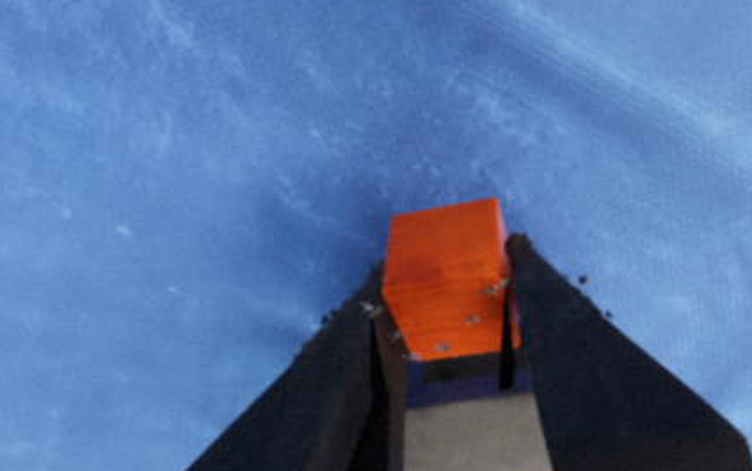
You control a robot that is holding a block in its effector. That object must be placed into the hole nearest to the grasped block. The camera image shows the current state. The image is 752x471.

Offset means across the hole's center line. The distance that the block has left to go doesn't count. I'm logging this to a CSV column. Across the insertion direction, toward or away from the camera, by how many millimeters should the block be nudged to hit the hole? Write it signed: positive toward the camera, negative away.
-7.0
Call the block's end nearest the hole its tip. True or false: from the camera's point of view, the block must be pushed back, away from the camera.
True
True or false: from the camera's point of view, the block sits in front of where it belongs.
True
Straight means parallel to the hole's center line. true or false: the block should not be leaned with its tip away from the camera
true
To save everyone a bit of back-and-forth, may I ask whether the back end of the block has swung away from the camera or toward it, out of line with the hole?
Toward
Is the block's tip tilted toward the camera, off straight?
No.
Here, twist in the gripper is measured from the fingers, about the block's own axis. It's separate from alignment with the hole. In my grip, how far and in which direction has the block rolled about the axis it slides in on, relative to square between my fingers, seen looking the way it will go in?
3° clockwise
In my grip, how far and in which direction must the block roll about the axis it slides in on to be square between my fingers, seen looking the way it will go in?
3° counterclockwise
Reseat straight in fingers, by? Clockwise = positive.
-3°
